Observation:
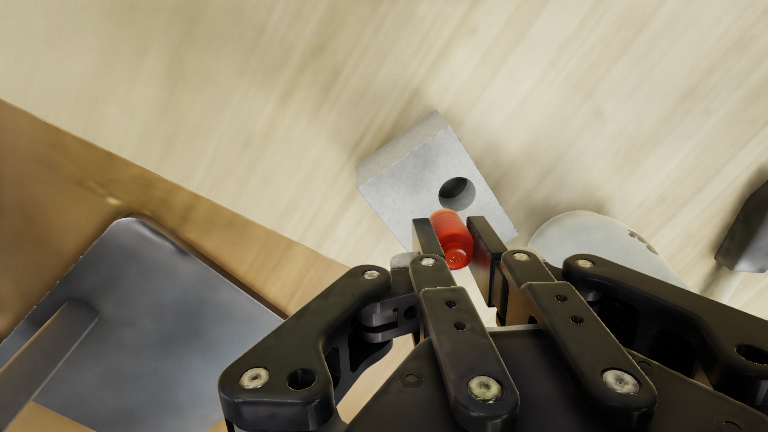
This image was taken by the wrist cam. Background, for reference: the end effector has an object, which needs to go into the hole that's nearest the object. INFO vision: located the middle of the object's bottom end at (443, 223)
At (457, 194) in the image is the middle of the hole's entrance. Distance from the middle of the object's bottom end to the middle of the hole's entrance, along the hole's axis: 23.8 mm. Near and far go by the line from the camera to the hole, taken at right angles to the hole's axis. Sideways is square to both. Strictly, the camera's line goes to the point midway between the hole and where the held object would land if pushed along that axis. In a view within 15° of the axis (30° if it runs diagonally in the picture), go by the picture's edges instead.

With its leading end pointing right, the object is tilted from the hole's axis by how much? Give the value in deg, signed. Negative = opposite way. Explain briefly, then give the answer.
Leading end at (443, 223)
20 mm back along its center line: (451, 247)
If it were straight, that would be at (454, 245)
The difference has a component of 2.8 px left
At about 2.44 px/mm, that's 2.8 / 2.44 = 1.1 mm
Its rear end leans asin(1.1 / 20) = 3° that way, so its leading end points right
=> +3

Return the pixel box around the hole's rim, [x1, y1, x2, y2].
[438, 176, 475, 211]

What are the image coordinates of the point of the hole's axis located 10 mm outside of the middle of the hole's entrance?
(462, 202)

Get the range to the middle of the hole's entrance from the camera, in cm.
21.0 cm

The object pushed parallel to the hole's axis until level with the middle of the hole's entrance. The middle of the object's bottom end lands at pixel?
(434, 201)
